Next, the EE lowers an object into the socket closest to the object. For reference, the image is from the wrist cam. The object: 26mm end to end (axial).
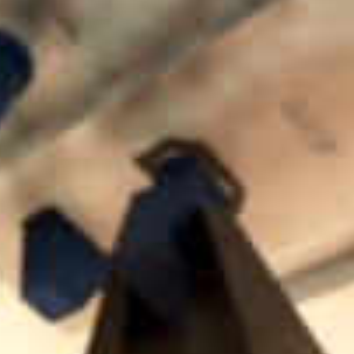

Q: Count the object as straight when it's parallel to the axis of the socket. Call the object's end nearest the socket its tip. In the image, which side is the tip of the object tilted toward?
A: Right
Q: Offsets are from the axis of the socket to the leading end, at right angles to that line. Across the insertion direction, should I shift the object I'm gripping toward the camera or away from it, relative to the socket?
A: I should shift it away from the camera.
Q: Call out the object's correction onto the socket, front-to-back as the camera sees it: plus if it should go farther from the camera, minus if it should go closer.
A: +2.4 mm
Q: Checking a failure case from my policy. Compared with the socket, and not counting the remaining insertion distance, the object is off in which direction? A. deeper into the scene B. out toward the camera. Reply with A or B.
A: B
